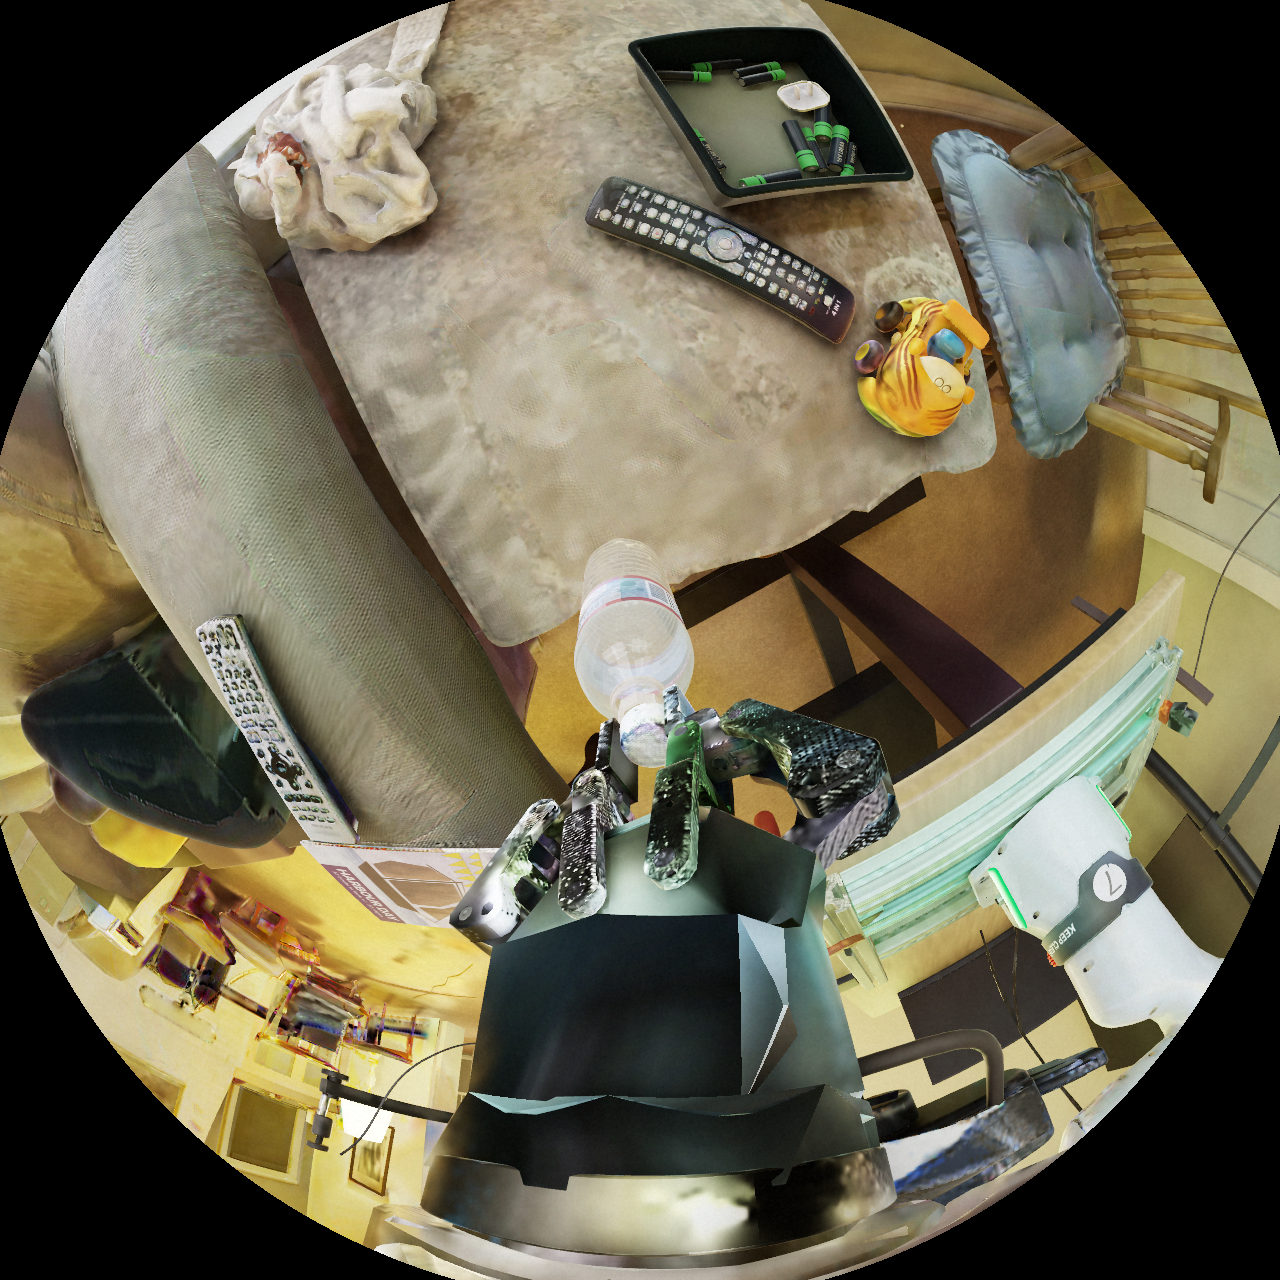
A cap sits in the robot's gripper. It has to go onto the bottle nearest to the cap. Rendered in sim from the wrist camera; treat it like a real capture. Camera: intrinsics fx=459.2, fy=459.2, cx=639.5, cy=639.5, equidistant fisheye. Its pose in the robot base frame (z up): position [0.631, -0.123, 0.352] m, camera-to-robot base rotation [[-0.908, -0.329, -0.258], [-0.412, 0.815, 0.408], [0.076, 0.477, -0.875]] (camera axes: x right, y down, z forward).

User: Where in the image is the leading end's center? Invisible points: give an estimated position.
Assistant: (651, 729)
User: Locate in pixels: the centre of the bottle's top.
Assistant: (642, 720)
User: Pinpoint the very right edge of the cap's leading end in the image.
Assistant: (683, 725)
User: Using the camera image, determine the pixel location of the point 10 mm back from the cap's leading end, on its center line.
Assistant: (652, 743)
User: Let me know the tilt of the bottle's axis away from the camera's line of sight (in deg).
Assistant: 39
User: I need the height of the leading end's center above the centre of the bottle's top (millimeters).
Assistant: 11.8
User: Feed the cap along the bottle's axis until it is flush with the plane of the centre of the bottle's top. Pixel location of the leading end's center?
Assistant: (649, 712)
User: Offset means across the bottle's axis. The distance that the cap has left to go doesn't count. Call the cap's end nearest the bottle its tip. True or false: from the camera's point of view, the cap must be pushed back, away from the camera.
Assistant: True
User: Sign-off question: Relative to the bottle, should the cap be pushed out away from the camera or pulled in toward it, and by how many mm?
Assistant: Out away from the camera, 3.8 mm
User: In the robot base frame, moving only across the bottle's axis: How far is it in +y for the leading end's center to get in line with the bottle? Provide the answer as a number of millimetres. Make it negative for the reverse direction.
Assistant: 5.1
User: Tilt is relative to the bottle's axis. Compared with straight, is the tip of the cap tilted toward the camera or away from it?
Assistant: The tip is tilted 6° away from the camera.
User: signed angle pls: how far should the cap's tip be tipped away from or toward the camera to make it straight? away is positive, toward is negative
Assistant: -6°
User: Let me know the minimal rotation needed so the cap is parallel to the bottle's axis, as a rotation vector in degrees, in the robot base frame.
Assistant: [-4, -5, 0]
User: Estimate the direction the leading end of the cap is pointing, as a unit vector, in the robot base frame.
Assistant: [-0.09, 0.06, -0.99]
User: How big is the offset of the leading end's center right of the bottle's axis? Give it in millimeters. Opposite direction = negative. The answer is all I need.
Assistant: 3.6
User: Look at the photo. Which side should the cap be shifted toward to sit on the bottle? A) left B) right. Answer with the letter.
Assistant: A
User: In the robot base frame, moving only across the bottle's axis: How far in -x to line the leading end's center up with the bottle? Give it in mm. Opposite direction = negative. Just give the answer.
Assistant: -1.1
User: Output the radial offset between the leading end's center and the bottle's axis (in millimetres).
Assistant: 5.2
